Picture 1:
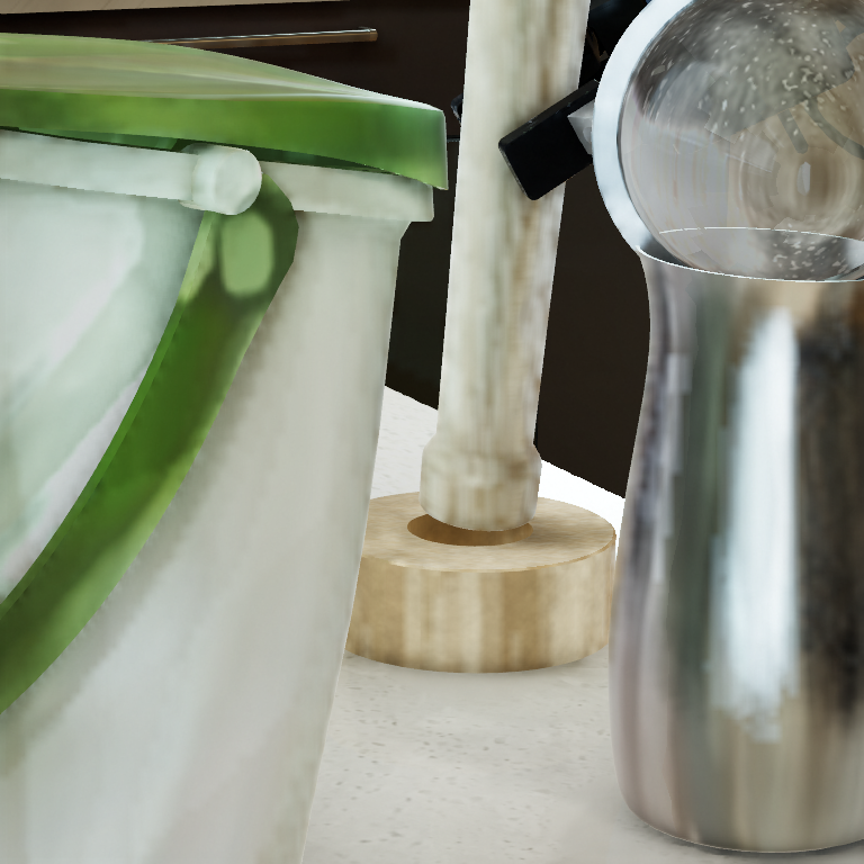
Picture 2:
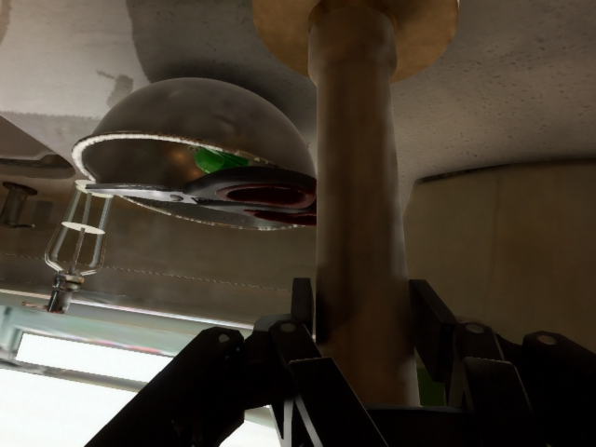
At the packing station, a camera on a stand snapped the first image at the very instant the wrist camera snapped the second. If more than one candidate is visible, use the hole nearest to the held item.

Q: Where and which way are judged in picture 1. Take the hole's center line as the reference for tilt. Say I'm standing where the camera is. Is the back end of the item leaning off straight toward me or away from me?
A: Toward
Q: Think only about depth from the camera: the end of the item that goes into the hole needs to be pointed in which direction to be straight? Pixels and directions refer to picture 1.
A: Toward the camera
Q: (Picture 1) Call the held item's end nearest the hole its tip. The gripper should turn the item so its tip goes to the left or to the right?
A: So the tip goes to the right.
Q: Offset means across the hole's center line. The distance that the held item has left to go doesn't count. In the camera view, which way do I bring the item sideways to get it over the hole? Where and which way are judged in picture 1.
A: To the left
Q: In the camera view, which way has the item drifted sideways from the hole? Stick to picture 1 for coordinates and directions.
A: To the right
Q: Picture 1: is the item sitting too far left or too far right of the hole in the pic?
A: too far right
